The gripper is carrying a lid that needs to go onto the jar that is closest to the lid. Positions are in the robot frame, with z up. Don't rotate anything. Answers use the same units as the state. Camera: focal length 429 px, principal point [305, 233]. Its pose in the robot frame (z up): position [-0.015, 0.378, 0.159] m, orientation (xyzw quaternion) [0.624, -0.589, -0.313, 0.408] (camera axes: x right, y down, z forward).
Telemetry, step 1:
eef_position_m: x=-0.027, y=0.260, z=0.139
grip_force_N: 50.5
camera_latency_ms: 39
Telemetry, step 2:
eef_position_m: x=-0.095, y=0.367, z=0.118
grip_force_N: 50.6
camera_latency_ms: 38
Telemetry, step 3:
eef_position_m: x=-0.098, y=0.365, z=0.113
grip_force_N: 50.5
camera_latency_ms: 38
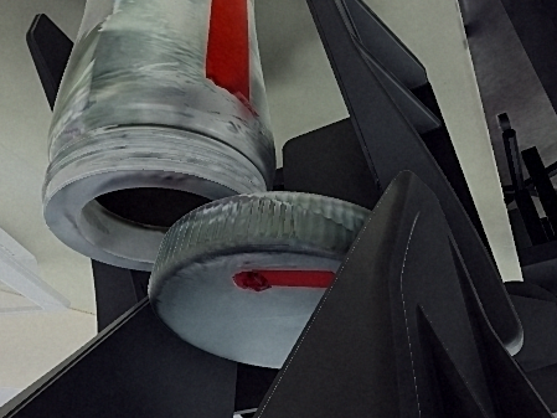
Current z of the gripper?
0.113

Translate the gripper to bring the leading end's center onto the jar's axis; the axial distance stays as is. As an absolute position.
x=-0.101, y=0.392, z=0.113

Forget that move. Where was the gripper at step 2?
x=-0.095, y=0.367, z=0.118
